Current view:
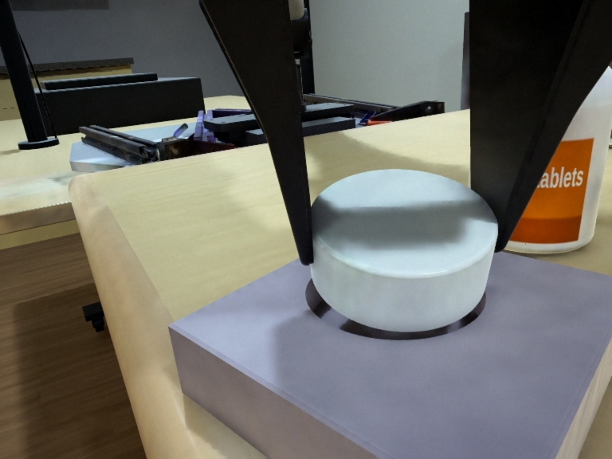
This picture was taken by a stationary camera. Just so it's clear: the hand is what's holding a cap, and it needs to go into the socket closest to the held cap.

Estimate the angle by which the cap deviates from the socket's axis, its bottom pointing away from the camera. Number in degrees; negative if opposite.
15

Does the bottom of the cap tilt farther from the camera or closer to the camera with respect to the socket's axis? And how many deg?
farther, 15°

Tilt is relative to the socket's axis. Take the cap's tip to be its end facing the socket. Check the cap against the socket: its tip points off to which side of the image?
Left

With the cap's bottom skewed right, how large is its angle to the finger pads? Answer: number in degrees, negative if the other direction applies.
0
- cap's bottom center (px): [395, 266]
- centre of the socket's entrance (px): [392, 288]
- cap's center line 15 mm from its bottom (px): [399, 219]
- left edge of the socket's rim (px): [306, 286]
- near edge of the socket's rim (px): [392, 340]
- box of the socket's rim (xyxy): [305, 252, 485, 339]
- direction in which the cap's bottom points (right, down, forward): [0.05, 0.80, 0.59]
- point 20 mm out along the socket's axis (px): [392, 217]
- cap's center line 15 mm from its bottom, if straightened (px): [395, 212]
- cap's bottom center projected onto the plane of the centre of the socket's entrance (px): [395, 288]
